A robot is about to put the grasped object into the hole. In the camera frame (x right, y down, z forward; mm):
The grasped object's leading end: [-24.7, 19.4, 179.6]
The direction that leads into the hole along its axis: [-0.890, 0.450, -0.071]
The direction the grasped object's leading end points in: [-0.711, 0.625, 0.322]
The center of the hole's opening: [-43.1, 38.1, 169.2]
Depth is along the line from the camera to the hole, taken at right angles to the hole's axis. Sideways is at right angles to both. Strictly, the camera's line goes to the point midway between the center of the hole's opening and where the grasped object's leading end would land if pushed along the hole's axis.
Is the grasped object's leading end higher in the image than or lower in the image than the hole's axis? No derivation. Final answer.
higher
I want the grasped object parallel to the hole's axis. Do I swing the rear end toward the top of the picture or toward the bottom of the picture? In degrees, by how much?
12.3° down
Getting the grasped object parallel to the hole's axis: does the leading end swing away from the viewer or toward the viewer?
toward
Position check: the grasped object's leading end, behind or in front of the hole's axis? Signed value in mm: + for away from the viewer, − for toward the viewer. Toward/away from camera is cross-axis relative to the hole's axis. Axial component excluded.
8.1
